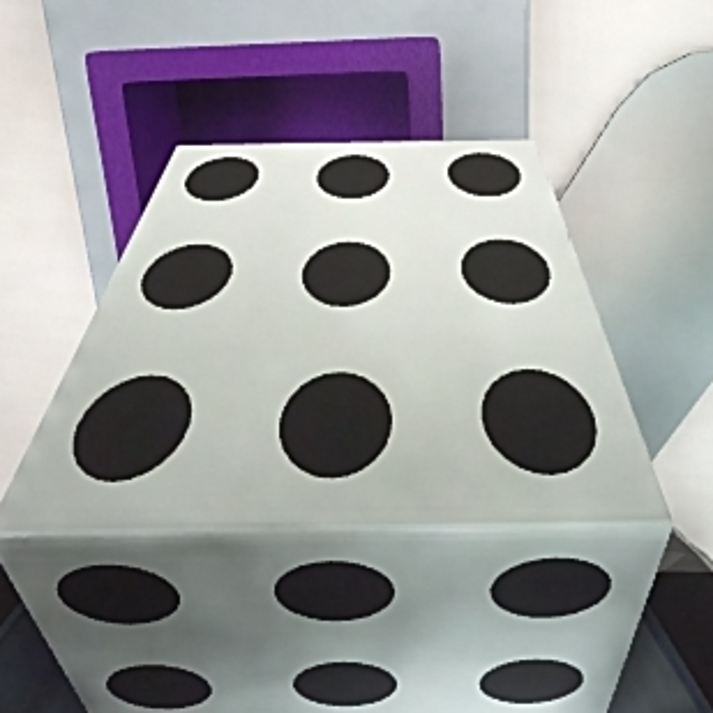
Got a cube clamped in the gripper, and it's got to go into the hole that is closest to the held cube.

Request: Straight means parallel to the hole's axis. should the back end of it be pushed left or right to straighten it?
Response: left
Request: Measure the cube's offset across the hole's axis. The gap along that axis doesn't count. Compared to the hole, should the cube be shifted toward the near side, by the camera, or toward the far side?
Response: Toward the far side, 6.9 mm.
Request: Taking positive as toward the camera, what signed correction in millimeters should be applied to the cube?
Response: -6.9 mm
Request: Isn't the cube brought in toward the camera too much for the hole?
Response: Yes
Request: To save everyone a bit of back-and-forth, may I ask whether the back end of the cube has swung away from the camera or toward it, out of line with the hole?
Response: Away
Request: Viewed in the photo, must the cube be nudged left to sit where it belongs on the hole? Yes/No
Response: Yes
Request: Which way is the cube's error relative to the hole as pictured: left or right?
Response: Right
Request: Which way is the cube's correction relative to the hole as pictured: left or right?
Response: Left
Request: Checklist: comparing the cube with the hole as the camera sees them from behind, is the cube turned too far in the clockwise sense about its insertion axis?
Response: Yes
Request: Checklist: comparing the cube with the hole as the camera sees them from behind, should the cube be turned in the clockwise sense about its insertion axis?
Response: No
